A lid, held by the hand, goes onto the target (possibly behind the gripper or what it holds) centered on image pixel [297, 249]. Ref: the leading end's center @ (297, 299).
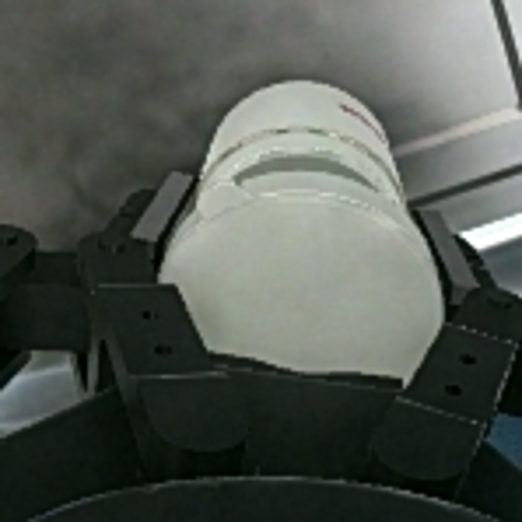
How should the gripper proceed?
Shift the lid 2.0 mm toward the camera. Then push it straight on.

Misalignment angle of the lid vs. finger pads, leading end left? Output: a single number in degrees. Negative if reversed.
0

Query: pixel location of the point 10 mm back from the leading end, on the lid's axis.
(297, 326)

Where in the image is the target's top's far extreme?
(295, 341)

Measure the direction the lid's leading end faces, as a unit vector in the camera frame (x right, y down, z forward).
[0.10, -0.23, 0.97]

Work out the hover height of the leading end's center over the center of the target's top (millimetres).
16.9 mm

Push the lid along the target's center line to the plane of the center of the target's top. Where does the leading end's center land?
(298, 257)

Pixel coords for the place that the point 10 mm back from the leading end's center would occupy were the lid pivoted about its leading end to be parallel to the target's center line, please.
(297, 326)
